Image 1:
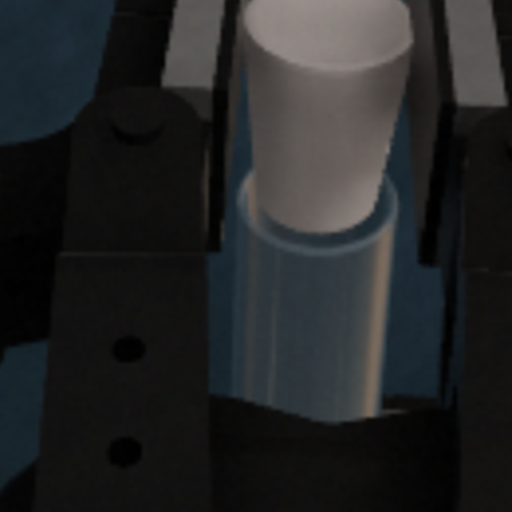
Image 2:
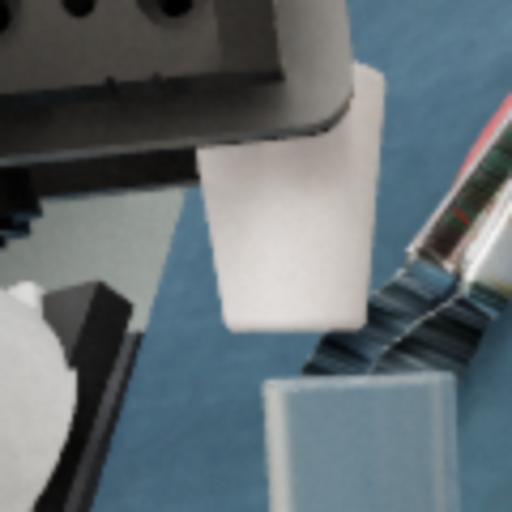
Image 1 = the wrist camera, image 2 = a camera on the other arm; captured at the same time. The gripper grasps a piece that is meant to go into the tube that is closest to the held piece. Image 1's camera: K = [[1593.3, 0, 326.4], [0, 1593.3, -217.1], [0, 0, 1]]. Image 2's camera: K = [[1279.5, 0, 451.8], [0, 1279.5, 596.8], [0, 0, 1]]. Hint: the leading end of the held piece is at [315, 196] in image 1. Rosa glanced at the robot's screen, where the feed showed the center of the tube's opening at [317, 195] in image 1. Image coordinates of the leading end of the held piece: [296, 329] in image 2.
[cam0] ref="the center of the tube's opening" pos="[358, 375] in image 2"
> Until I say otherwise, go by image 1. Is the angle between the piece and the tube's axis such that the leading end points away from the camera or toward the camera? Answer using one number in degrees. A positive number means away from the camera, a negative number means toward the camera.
-1

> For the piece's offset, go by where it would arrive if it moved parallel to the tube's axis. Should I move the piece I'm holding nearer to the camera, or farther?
I should move it farther.

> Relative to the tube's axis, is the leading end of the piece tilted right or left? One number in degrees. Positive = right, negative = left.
-1

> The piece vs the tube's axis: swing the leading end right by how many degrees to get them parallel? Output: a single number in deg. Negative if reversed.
1
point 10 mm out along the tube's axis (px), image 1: [321, 133]
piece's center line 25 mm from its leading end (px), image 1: [330, 27]
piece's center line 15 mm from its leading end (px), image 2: [290, 186]
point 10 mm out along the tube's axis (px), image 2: [353, 282]
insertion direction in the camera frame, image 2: [0.04, 0.98, 0.17]
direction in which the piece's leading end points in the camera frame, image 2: [0.02, 0.98, 0.20]
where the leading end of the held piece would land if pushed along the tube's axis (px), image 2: [298, 378]
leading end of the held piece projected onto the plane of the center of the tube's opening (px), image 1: [313, 229]

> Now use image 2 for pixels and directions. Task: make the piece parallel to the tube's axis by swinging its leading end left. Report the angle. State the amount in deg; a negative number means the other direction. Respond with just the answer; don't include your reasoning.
-1
